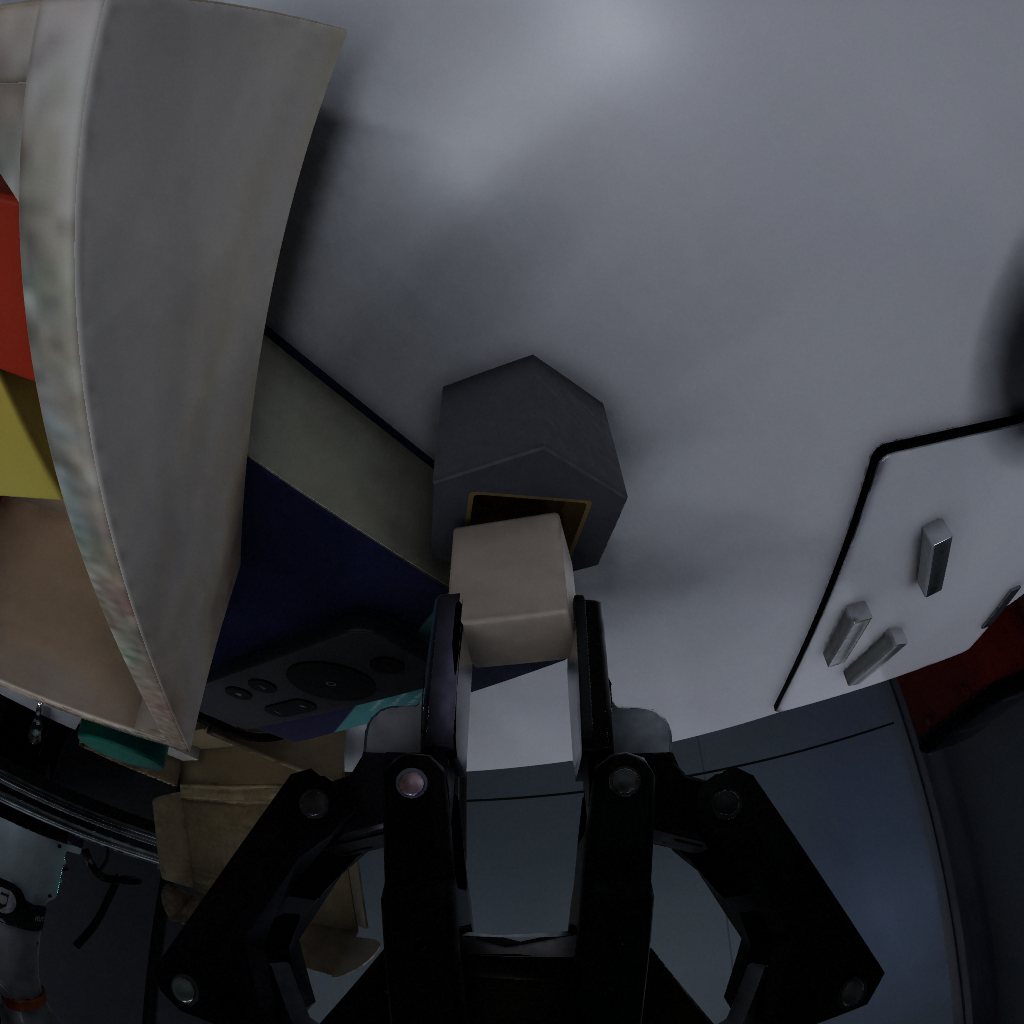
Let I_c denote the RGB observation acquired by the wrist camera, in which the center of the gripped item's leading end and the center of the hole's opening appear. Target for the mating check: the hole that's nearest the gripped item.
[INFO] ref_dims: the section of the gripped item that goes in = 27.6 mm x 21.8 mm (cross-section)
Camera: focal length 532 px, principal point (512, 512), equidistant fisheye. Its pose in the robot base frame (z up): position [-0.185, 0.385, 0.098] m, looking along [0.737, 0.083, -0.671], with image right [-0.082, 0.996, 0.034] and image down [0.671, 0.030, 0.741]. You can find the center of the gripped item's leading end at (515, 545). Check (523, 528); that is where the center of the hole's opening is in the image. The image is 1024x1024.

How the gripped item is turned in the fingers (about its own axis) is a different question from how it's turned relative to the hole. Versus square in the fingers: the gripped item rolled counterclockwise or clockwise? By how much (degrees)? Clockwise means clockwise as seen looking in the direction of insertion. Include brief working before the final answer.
Across its leading end, its midline runs from (465, 553) to (566, 538)
Square in the fingers, that would run from (463, 545) to (566, 545)
So it's rolled about 13° counterclockwise
Answer: Counterclockwise, 13 deg
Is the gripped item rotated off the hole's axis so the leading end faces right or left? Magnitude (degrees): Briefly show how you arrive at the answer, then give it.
Leading end at (515, 545)
20 mm back along its center line: (513, 611)
If it were straight, that would be at (518, 611)
The difference has a component of 4.5 px left
At about 4.22 px/mm, that's 4.5 / 4.22 = 1.1 mm
Its back end leans asin(1.1 / 20) = 3° that way, so its leading end points right
Answer: Right, 3 deg
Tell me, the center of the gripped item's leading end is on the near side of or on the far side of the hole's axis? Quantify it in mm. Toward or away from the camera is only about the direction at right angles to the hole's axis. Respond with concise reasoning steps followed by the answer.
Leading end at (515, 545), hole at (523, 528)
Gap along the axis ≈ 4.3 mm
Pushed straight in, it lands at (514, 533)
Its miss has a component of 3.9 px to the far side
Scale that way ≈ 2.44 px/mm
Offset = 3.9 / 2.44 = 1.6 mm
Answer: Far side, 1.6 mm
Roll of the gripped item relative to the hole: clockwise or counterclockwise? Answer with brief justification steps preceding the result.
Across its leading end, its midline runs from (465, 553) to (566, 538)
Matched to the hole, that would run from (463, 540) to (565, 551)
So it's rolled about 23° counterclockwise
Answer: Counterclockwise
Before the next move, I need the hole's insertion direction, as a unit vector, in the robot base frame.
[0.00, 0.00, -1.00]
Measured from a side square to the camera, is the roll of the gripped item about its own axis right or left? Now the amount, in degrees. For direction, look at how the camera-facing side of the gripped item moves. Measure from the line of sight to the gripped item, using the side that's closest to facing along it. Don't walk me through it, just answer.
Left, 15 deg
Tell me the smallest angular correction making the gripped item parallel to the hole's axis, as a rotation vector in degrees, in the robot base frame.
[-3, 1, 0]
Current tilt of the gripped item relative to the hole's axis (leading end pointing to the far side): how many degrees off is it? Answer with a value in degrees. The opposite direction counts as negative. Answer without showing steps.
1
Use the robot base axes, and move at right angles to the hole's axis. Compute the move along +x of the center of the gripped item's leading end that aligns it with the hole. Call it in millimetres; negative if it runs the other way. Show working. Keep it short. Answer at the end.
Move right ≈ 2.6 mm, along [-0.13, 0.99, 0.00]
Move to the far side ≈ -1.6 mm, along [0.99, 0.13, 0.00]
x: 2.6 × -0.13 + -1.6 × 0.99 = -1.9 mm
Answer: -1.9
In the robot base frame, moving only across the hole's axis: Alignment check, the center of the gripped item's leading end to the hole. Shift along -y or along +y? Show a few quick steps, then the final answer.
Move right ≈ 2.6 mm, along [-0.13, 0.99, 0.00]
Move to the far side ≈ -1.6 mm, along [0.99, 0.13, 0.00]
y: 2.6 × 0.99 + -1.6 × 0.13 = 2.4 mm
Answer: +y
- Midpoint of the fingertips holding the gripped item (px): (520, 619)
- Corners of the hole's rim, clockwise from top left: (473, 494), (587, 503), (567, 558), (465, 551)
